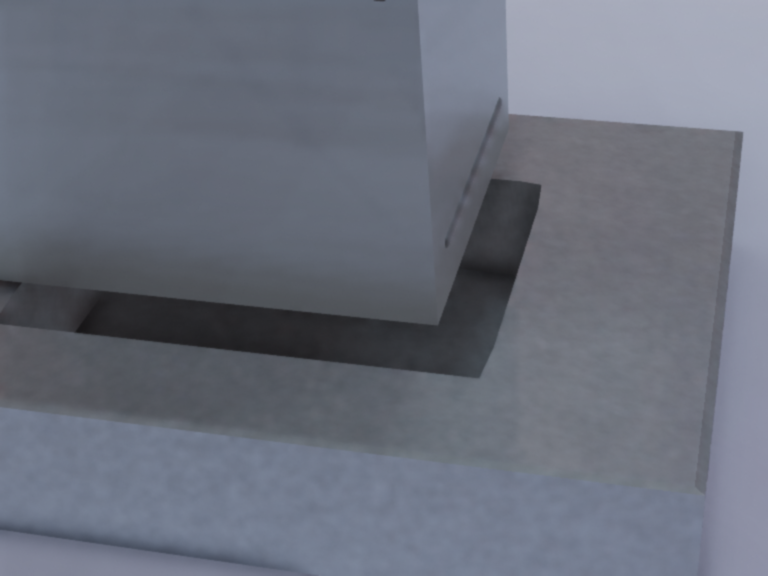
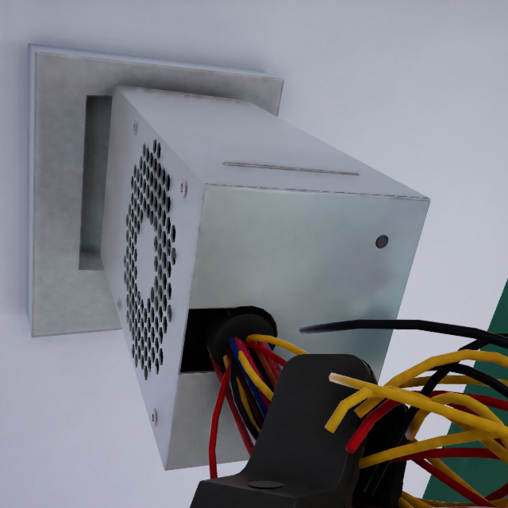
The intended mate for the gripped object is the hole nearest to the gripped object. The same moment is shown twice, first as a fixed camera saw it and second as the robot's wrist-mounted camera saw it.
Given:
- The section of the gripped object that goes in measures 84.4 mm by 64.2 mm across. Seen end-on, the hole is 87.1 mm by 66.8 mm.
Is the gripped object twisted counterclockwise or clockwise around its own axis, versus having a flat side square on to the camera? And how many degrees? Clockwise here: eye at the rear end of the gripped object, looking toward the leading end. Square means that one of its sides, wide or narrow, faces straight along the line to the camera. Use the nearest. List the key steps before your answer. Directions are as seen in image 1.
Across its leading end, its midline runs from (59, 183) to (476, 219)
Square to the camera, that would run from (40, 230) to (477, 171)
So it's rolled about 22° clockwise
Answer: 22° clockwise

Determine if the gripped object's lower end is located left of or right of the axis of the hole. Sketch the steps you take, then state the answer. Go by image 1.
Leading end at (261, 200), hole at (284, 248)
Gap along the axis ≈ 4.7 mm
Pushed straight in, it lands at (262, 222)
Its miss has a component of 19.8 px left
Scale that way ≈ 5.34 px/mm
Offset = 19.8 / 5.34 = 3.7 mm
Answer: Left

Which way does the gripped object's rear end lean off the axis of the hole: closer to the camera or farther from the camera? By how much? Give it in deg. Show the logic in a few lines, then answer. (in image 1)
Leading end at (261, 200)
30 mm back along its center line: (241, 60)
If it were straight, that would be at (248, 53)
The difference has a component of 5.1 px closer to the camera
At about 2.29 px/mm, that's 5.1 / 2.29 = 2.2 mm
Its rear end leans asin(2.2 / 30) = 4° that way, so its leading end points farther from the camera
Answer: 4° closer

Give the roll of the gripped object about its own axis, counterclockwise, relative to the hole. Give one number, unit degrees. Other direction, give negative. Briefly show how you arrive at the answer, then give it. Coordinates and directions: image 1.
Across its leading end, its midline runs from (59, 183) to (476, 219)
Matched to the hole, that would run from (58, 185) to (477, 217)
So it's rolled about 1° clockwise
Answer: -1

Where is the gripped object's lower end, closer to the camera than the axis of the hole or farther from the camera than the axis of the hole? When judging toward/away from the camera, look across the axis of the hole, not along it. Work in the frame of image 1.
Farther

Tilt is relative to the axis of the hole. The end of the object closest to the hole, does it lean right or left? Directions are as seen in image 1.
It leans right.

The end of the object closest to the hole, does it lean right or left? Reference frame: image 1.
It leans right.
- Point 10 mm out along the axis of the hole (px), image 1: (281, 201)
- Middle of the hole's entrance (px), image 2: (151, 188)
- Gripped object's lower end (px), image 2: (172, 178)
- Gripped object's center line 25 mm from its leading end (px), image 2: (185, 194)
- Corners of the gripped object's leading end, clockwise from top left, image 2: (113, 84), (246, 100), (221, 257), (100, 255)
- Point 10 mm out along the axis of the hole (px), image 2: (157, 195)
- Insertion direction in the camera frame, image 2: [-0.42, -0.41, 0.81]
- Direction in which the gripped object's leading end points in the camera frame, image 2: [-0.34, -0.40, 0.85]
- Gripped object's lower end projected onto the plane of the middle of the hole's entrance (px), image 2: (169, 175)

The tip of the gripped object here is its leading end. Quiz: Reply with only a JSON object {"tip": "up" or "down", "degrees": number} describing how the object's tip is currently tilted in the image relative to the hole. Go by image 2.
{"tip": "down", "degrees": 2}

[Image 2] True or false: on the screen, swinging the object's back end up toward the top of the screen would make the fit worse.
True
